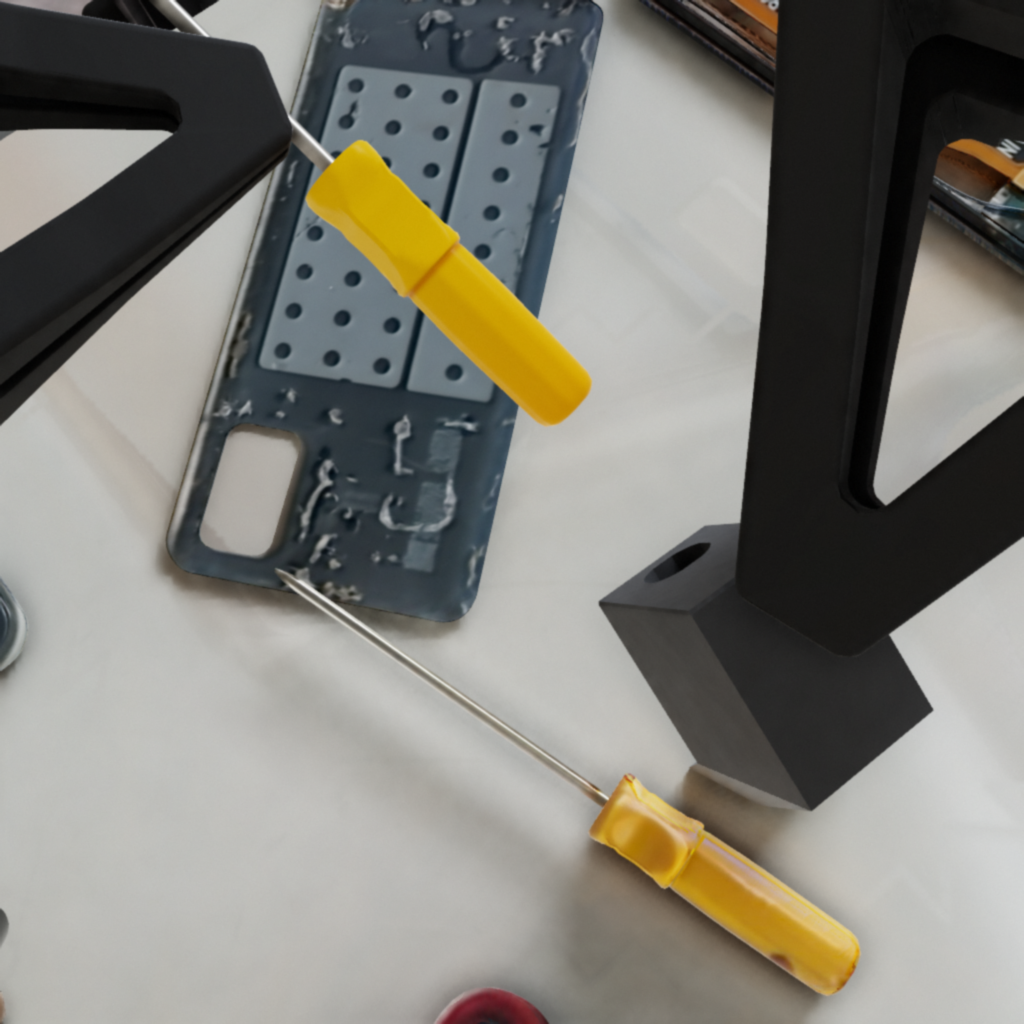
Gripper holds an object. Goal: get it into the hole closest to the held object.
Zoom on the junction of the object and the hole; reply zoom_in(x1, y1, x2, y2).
zoom_in(340, 0, 940, 600)
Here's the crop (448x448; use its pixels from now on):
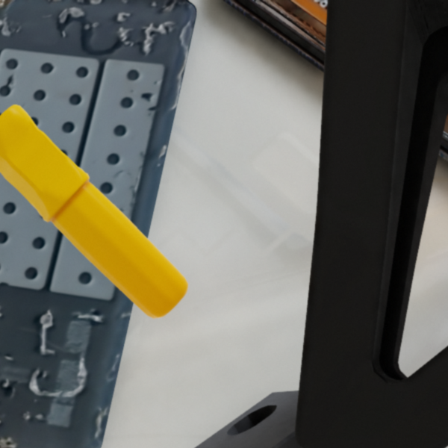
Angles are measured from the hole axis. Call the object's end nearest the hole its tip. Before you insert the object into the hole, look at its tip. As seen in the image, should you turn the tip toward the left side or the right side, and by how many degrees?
The left side, 14 degrees
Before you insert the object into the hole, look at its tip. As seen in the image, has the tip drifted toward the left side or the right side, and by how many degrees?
The right side, 14 degrees
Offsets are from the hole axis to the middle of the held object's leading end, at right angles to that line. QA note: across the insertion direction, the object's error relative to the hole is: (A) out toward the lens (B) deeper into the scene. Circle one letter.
A
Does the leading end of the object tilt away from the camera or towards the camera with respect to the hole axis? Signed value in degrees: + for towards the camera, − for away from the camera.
-6
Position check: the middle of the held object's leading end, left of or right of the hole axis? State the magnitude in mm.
left, 1.2 mm
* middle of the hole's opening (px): (251, 420)
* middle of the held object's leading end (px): (174, 304)
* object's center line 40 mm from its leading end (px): (35, 168)
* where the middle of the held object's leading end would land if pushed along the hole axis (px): (248, 425)
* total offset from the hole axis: 2.9 mm
